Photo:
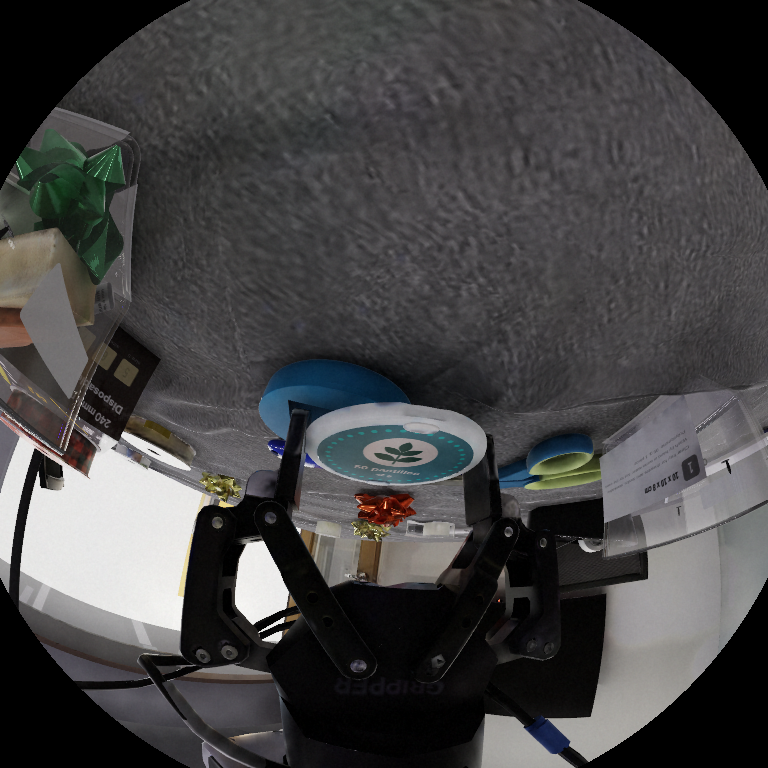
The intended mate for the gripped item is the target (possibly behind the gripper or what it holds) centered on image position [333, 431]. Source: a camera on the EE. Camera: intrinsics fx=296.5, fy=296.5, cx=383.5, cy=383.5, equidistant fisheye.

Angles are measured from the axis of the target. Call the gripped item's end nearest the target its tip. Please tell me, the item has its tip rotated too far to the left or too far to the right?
Too far to the left.

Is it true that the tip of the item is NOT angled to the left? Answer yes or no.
no

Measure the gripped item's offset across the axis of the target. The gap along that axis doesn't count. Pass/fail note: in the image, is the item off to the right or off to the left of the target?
Off to the right

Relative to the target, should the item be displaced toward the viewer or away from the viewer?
Away from the viewer

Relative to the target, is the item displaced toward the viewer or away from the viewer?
Toward the viewer

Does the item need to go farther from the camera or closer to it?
Farther from the camera, by 15.8 mm.
